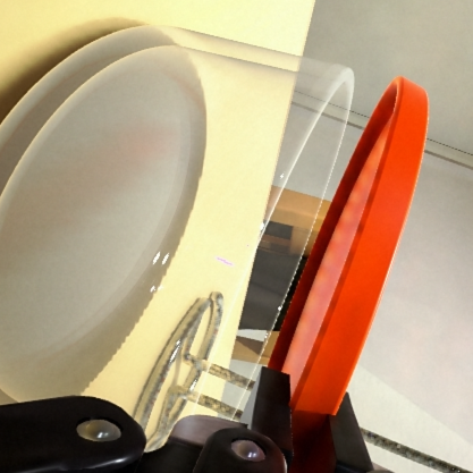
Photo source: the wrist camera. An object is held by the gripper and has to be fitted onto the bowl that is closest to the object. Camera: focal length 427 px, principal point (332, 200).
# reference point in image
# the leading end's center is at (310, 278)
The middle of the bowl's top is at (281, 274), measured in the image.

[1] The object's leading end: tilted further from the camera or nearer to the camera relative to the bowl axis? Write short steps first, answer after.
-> If it were straight, the object would be seen about 89° from end-on
It's seen about 94° from end-on
Its back end leans 94 - 89 = 5° further from the camera, so its leading end points nearer to the camera
So: nearer

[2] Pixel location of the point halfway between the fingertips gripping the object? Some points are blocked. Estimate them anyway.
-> (290, 416)

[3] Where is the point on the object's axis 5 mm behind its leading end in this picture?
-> (322, 283)

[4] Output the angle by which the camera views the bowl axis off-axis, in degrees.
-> 85

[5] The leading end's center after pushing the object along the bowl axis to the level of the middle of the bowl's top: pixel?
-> (285, 268)

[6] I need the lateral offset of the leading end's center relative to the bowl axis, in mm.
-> 7.2
